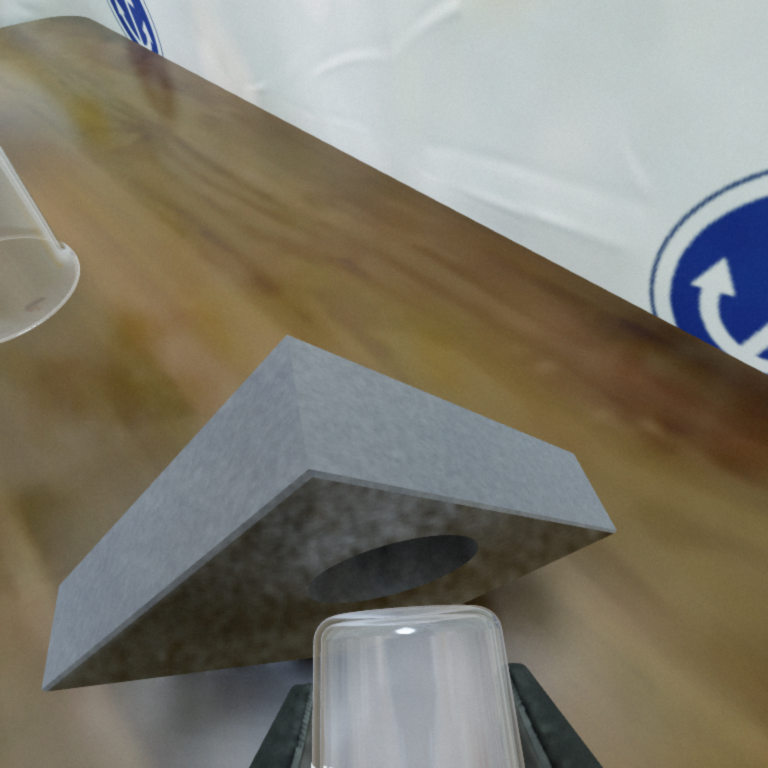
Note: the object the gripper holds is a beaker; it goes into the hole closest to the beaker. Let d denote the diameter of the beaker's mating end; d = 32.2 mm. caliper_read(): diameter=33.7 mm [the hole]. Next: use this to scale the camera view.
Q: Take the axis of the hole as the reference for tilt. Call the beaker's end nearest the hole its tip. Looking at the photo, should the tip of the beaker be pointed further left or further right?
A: It should be pointed further left.
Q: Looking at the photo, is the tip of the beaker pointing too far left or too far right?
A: It's pointing too far right.
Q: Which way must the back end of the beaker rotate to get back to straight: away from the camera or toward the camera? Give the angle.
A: Toward the camera, 7°
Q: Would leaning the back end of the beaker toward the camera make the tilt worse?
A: No
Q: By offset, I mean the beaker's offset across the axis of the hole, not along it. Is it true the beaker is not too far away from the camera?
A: Yes
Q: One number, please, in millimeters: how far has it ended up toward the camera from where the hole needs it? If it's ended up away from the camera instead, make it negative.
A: +2.9 mm
